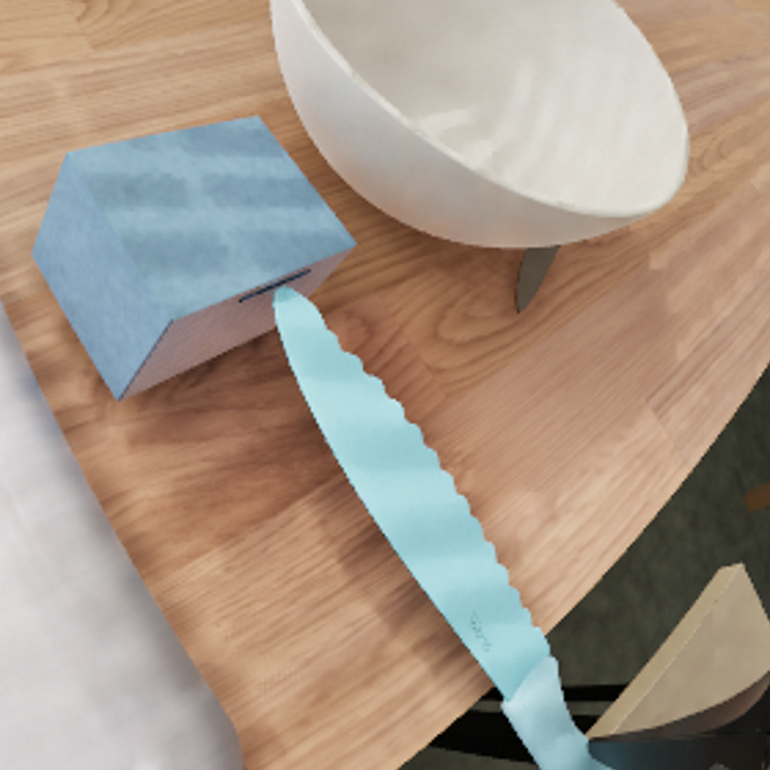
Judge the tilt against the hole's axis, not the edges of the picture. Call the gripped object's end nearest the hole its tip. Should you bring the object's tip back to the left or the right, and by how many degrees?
The left, 5°

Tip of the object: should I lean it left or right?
Left.

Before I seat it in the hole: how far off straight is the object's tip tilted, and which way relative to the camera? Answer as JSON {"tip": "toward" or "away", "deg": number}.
{"tip": "toward", "deg": 14}

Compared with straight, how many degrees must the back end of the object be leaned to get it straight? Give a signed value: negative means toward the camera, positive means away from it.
-14°
